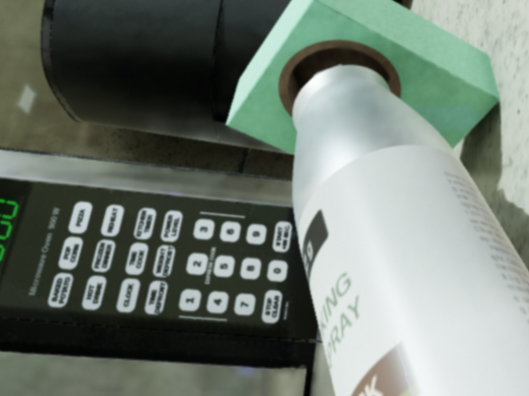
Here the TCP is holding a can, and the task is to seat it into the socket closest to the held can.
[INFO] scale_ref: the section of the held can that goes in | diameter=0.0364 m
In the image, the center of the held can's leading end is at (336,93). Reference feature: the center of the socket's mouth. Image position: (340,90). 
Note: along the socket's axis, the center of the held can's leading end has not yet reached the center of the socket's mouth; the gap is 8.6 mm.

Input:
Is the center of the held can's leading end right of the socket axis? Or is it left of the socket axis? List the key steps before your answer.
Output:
Leading end at (336,93), socket at (340,90)
Gap along the axis ≈ 8.6 mm
Pushed straight in, it lands at (337,79)
Its miss has a component of 3.8 px left
Scale that way ≈ 2.61 px/mm
Offset = 3.8 / 2.61 = 1.5 mm
So: Left
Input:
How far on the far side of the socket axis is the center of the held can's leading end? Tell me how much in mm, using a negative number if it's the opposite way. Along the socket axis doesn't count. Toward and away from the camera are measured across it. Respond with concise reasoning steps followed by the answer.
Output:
Leading end at (336,93), socket at (340,90)
Gap along the axis ≈ 8.6 mm
Pushed straight in, it lands at (337,79)
Its miss has a component of 11.0 px towards the camera
Scale that way ≈ 2.06 px/mm
Offset = 11.0 / 2.06 = 5.3 mm
So: -5.3
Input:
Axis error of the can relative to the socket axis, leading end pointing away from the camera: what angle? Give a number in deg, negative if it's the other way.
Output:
+5
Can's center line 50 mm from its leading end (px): (372,180)
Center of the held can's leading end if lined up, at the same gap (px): (339,104)
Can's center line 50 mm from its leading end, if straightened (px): (327,193)
